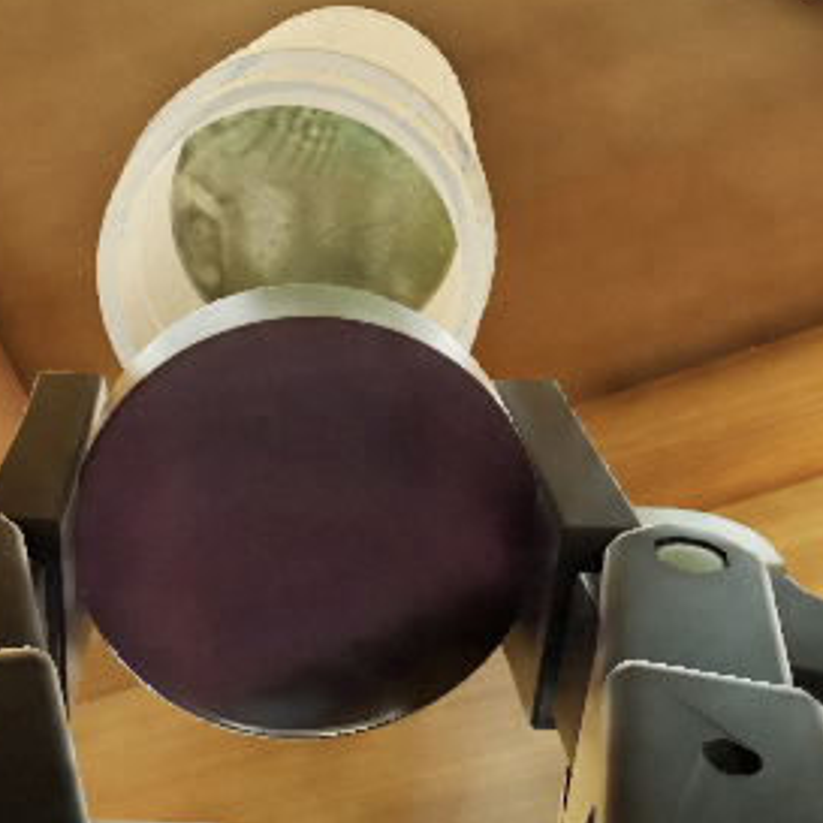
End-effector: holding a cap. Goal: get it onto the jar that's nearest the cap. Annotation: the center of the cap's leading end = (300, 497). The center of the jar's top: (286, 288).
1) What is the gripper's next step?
Swing the cap's back end 6° left and 3° away from the camera, pivoting on its leading end. Shift the cap 6.3 mm left and 19.1 mm towards the camera. Then guide it straight on.
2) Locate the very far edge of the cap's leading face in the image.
(256, 675)
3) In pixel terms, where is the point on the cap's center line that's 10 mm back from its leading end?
(304, 540)
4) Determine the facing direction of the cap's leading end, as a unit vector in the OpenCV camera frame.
[0.01, -0.44, 0.90]
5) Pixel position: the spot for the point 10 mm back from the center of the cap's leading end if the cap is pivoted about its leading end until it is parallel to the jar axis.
(292, 543)
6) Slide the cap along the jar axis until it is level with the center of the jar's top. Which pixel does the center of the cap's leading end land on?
(305, 473)
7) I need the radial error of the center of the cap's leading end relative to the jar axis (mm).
20.1 mm
